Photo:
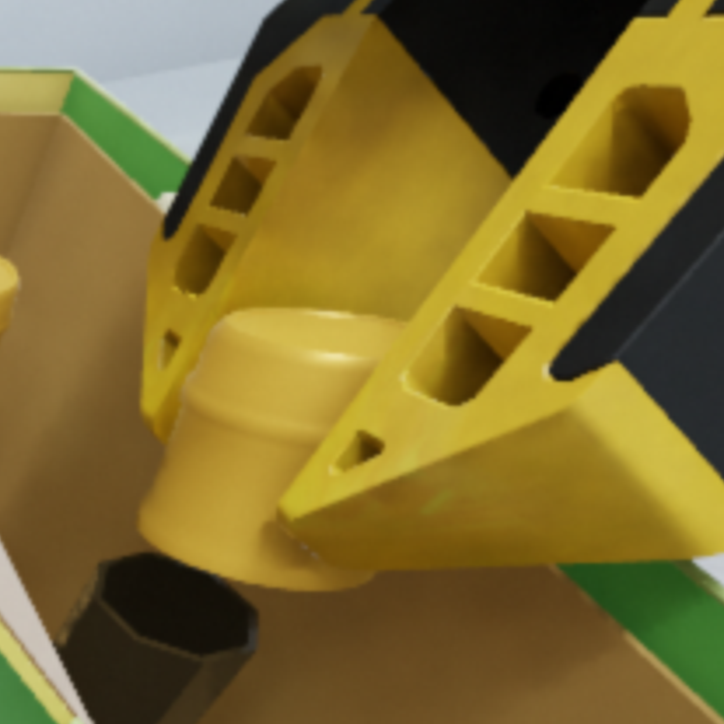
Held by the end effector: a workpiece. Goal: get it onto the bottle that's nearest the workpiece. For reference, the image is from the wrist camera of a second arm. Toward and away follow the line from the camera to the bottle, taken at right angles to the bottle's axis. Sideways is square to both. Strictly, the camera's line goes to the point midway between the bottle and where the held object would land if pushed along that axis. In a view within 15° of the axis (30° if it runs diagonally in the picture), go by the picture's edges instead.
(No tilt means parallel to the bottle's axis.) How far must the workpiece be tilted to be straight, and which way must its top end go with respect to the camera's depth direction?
10 degrees, top end toward the camera

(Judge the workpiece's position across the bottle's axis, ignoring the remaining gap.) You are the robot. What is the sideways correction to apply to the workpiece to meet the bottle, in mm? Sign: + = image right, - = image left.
-4 mm

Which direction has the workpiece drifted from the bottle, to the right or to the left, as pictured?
It has drifted to the right.

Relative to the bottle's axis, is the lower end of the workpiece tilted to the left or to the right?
Right

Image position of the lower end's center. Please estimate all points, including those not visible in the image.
(249, 541)

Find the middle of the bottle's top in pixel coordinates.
(176, 603)

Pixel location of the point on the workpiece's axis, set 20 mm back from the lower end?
(301, 424)

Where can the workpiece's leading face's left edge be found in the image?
(138, 512)

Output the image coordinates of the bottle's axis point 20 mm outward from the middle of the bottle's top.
(237, 515)

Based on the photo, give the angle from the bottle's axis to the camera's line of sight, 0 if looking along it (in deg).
55

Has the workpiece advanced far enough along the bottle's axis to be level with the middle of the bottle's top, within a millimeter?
No

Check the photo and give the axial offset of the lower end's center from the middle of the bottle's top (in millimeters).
15

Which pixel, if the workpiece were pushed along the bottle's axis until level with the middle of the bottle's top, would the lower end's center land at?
(204, 604)

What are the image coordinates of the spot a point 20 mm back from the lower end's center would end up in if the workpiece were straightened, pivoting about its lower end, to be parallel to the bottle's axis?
(323, 439)

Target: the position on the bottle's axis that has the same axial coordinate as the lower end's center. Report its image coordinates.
(219, 540)
